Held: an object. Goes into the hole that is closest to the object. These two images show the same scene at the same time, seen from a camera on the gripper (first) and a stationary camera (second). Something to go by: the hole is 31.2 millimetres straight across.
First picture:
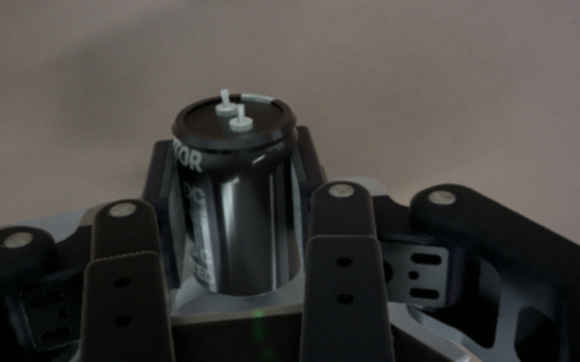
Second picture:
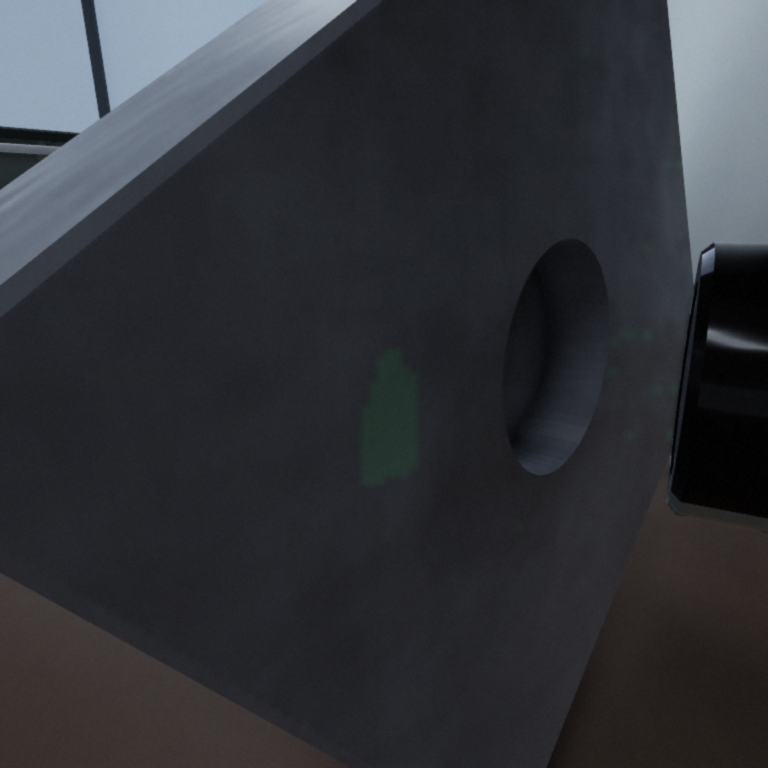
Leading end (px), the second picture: (683, 379)
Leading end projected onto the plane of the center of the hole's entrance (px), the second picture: (557, 362)
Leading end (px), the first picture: (247, 263)
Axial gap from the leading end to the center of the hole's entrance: 15.1 mm
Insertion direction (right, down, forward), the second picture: [-0.74, -0.15, 0.65]
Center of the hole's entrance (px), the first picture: (230, 304)

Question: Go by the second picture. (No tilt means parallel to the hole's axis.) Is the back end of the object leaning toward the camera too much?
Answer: No

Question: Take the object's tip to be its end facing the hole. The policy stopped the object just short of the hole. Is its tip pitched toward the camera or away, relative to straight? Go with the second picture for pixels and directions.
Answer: Its tip is pitched toward the camera.
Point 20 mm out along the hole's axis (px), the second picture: (736, 381)
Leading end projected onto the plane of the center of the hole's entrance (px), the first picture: (237, 305)
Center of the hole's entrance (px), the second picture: (563, 359)

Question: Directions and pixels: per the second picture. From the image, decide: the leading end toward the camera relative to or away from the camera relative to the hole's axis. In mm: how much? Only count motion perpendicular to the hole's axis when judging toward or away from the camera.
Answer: 1.7 mm toward

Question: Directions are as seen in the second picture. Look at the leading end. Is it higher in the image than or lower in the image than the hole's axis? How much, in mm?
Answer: 0.5 mm lower
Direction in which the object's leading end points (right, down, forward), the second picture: [-0.89, -0.12, 0.44]

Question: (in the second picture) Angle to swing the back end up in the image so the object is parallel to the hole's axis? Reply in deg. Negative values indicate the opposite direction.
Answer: -2
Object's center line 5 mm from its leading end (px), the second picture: (734, 384)
